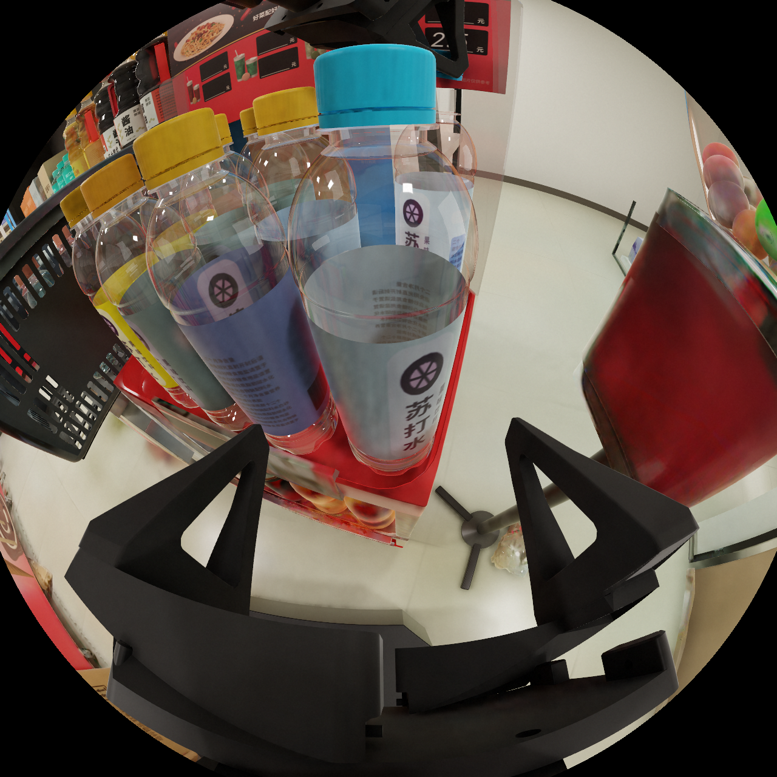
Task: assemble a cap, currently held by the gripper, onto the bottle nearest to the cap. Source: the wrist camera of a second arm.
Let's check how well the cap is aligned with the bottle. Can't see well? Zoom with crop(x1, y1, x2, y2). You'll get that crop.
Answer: crop(390, 40, 490, 140)
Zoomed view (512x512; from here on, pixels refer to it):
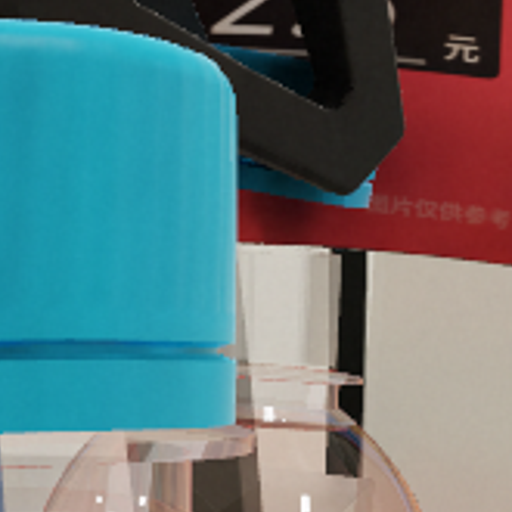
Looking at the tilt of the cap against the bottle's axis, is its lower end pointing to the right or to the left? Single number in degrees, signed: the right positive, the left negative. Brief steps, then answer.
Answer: Lower end at (255, 183)
10 mm back along its center line: (267, 121)
If it were straight, that would be at (256, 120)
The difference has a component of 11.1 px to the right
At about 7.89 px/mm, that's 11.1 / 7.89 = 1.4 mm
Its tail end leans asin(1.4 / 10) = 8° that way, so its lower end points to the left
So: -8
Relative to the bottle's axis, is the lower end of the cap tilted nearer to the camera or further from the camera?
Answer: further
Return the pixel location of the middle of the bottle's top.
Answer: (245, 247)
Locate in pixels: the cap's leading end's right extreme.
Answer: (367, 206)
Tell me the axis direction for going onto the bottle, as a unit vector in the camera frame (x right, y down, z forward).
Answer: [0.03, 0.55, 0.83]
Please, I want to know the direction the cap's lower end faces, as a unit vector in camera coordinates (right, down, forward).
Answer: [-0.09, 0.38, 0.92]
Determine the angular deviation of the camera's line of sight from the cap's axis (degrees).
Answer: 86 deg
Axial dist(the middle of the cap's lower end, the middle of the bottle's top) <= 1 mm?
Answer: no
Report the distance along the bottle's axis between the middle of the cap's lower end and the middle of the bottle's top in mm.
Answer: 10.6 mm
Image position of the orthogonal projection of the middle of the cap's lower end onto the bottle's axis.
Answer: (247, 179)
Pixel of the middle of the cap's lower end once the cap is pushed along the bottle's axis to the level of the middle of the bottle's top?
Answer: (253, 250)
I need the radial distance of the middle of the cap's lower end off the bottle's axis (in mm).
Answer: 5.4 mm
